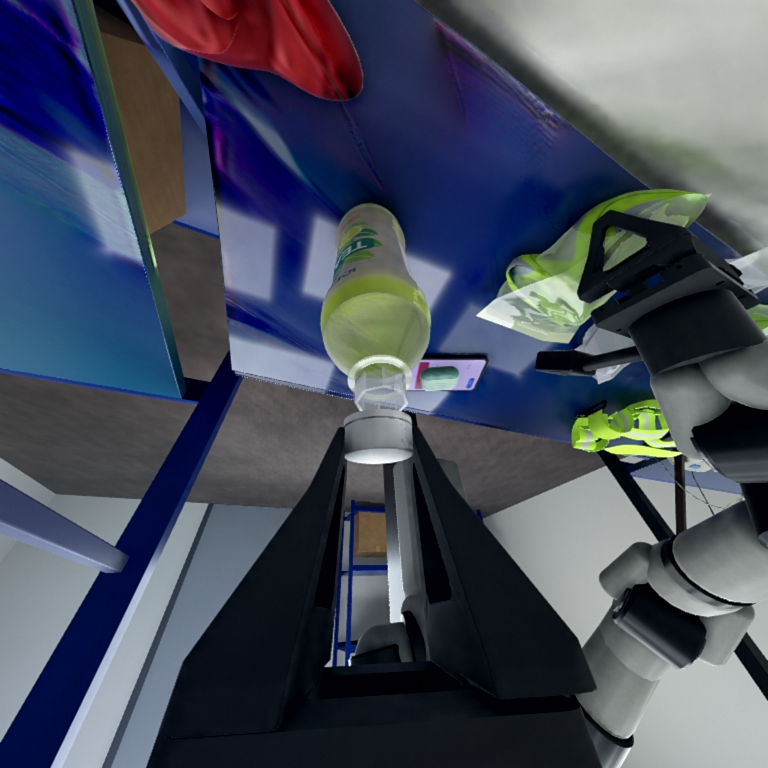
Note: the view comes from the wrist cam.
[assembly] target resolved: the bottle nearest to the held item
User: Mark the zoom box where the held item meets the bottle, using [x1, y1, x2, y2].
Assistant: [310, 350, 440, 480]
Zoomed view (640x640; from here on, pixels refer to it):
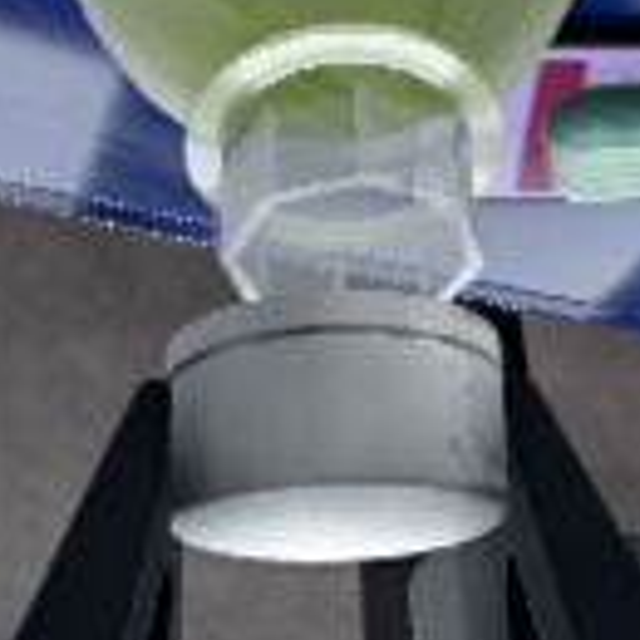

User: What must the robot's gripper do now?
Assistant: Swing the held item's back end 13.7° to the near side, pivoting on its leading end. Shift the held item 2.1 mm right and 6.9 mm to the near side. Then slide it straight on.
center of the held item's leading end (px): (334, 354)
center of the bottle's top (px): (352, 261)
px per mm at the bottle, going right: 10.8
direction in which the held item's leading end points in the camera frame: [-0.04, -0.88, 0.48]
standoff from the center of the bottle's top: 5.6 mm
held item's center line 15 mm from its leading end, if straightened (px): (339, 501)
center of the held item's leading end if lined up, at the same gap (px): (354, 310)
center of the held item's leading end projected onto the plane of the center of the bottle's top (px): (332, 306)
